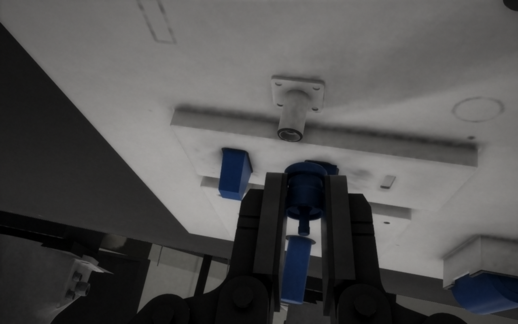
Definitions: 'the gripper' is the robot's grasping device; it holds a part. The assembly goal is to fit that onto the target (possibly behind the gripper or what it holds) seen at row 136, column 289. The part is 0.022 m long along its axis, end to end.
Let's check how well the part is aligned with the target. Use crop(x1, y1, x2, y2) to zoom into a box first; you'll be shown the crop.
crop(220, 100, 380, 260)
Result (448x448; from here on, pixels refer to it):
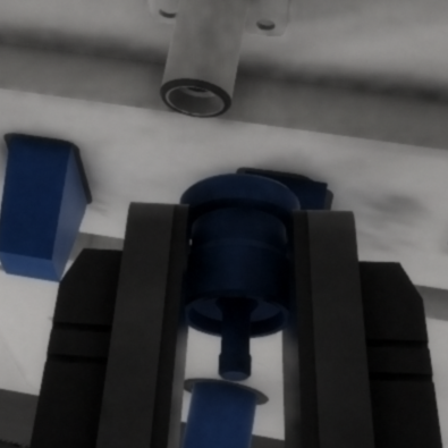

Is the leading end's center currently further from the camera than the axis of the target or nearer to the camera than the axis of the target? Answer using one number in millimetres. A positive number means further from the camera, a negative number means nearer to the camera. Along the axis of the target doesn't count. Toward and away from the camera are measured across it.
9.3

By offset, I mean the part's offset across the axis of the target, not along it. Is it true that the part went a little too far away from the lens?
Yes

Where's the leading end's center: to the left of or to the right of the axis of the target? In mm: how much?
right, 7.3 mm

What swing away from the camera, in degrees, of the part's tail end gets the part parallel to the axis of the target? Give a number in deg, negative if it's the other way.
6.5

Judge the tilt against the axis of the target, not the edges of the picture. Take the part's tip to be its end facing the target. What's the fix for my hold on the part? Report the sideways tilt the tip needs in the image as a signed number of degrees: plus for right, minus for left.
6.9°

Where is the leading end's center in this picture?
(239, 202)

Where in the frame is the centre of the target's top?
(194, 101)

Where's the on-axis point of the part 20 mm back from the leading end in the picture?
(235, 358)

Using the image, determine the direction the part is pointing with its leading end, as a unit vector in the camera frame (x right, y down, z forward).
[0.08, -0.86, 0.51]

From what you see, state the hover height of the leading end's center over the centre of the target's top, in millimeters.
7.5 mm

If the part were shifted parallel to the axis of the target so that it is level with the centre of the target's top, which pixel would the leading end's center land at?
(248, 146)
